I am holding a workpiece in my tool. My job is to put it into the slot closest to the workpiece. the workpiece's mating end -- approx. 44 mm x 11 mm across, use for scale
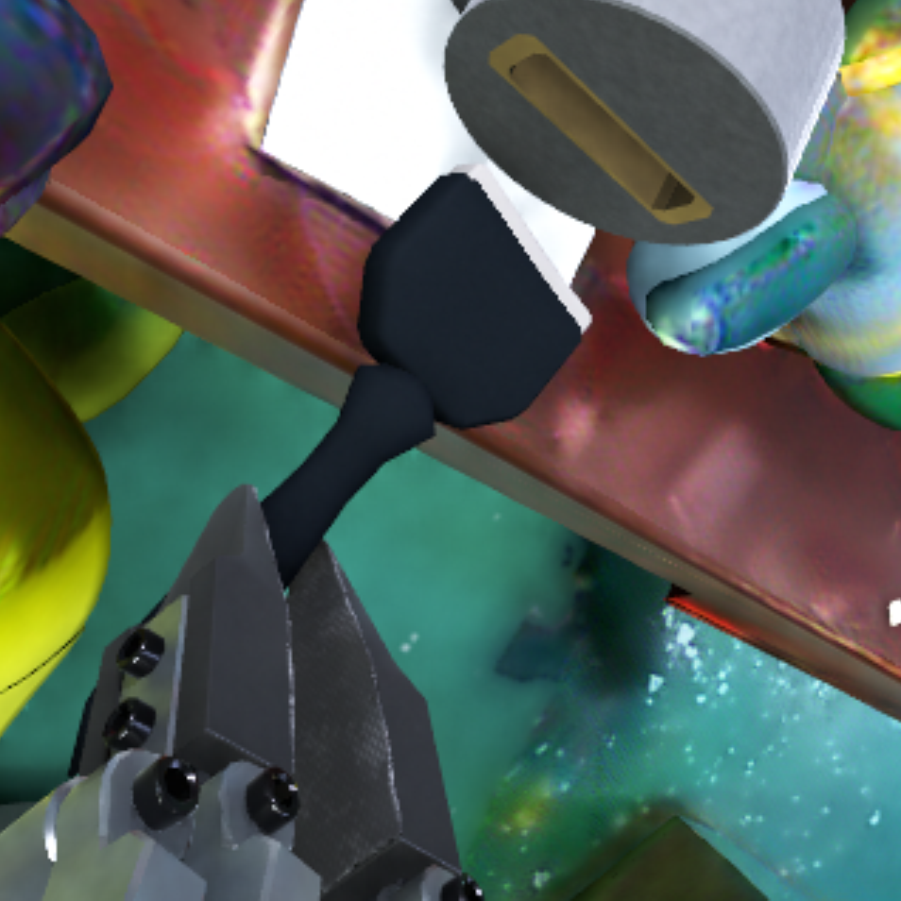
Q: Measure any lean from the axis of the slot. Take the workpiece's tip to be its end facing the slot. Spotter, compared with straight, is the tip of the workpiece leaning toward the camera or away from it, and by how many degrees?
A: Away from the camera, 2°
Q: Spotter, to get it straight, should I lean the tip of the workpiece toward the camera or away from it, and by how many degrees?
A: Toward the camera, 2°
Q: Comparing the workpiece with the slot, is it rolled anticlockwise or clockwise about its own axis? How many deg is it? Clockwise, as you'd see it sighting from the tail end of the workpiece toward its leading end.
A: clockwise, 9°
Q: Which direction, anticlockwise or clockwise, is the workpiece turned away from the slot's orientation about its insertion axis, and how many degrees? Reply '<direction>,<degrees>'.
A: clockwise,9
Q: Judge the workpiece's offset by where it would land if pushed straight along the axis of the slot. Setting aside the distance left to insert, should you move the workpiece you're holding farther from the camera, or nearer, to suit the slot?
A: Nearer
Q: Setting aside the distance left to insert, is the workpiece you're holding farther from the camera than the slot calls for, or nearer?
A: Farther
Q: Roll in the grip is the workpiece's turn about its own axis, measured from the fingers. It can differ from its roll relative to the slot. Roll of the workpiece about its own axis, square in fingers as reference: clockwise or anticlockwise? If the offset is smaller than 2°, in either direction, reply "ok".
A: ok
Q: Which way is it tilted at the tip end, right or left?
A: right
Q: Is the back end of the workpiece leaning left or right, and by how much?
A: Left, 12°
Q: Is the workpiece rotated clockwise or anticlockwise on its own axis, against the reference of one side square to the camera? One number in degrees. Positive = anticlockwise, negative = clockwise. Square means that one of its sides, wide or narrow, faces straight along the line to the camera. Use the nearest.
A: -28
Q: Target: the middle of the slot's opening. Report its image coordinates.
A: (603,137)
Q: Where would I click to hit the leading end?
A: (528,244)
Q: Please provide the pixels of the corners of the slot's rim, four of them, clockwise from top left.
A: (502,71), (540,48), (700,201), (656,212)
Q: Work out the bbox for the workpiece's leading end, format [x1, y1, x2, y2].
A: [456, 158, 596, 321]
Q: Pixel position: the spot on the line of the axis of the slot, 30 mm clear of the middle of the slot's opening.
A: (539,258)
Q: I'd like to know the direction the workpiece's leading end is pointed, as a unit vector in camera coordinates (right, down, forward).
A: [0.62, -0.71, 0.33]
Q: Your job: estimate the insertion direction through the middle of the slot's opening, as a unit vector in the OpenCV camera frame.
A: [0.45, -0.84, 0.31]
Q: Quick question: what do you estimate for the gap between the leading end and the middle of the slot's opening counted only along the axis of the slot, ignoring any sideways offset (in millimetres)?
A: 25.9 mm
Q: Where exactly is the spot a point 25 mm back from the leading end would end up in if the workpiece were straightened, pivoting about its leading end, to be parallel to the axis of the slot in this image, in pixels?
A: (471,351)
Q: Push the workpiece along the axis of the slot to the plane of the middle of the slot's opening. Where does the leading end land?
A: (582,143)
